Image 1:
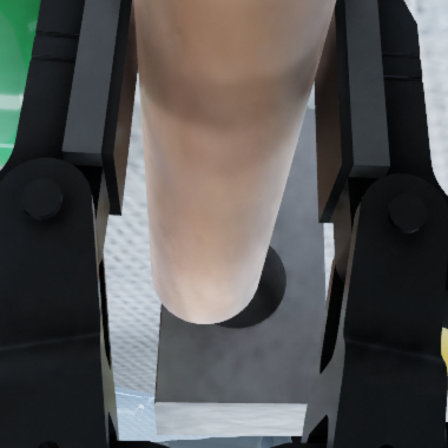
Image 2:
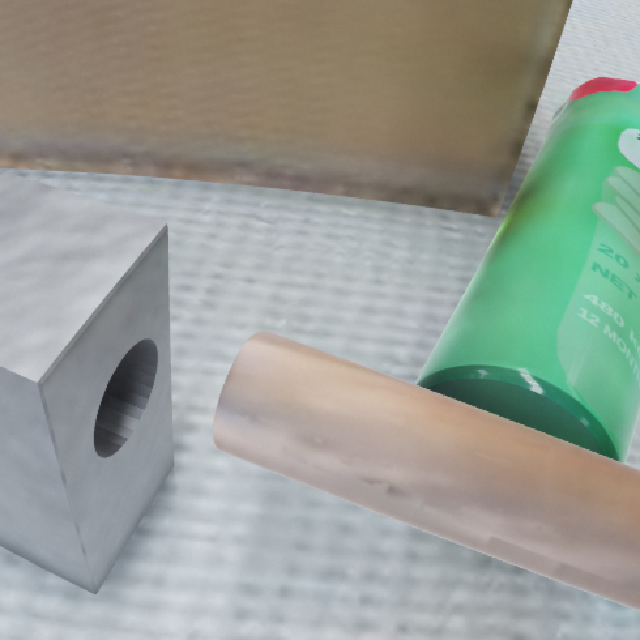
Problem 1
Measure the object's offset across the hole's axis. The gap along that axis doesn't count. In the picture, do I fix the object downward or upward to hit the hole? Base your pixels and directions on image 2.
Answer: Fix it downward in the picture.
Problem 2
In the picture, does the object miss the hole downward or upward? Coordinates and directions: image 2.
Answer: It misses upward in the picture.
